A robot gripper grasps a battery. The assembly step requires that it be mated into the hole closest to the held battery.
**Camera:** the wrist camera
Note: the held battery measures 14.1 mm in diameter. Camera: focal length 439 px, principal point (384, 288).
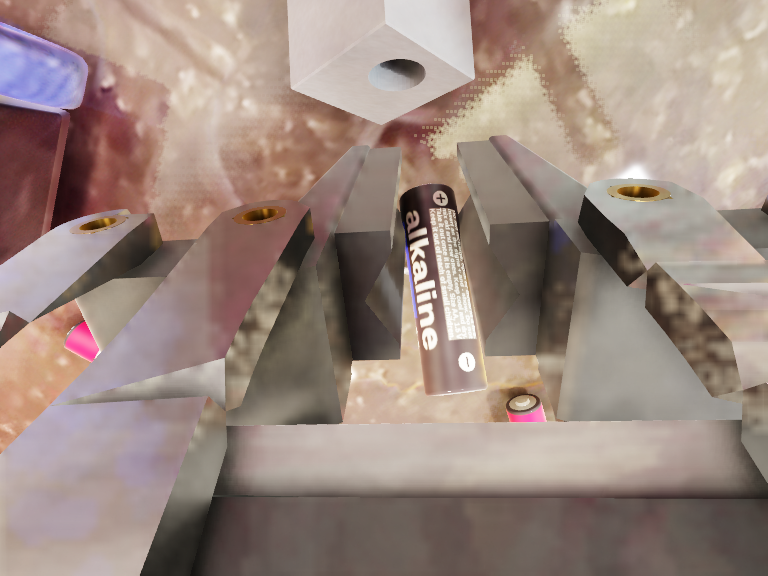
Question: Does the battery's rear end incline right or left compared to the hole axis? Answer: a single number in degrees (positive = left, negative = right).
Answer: -4

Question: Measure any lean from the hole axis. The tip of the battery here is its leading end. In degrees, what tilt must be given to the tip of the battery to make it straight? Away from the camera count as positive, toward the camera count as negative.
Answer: -10°

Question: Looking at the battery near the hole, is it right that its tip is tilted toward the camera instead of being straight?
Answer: No

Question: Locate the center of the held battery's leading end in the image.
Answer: (425, 191)

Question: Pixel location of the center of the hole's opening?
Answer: (397, 76)

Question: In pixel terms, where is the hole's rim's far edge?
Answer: (398, 90)

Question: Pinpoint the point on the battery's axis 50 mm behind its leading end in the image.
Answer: (456, 392)

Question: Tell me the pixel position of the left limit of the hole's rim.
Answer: (368, 78)

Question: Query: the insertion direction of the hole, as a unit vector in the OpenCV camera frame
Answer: [-0.05, -1.00, 0.07]

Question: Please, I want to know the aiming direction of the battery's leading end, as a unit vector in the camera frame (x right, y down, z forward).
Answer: [-0.12, -0.96, 0.26]

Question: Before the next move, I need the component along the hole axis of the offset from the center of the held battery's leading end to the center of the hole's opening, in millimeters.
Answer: 30.7 mm

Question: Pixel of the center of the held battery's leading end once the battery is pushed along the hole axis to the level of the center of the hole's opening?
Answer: (418, 75)
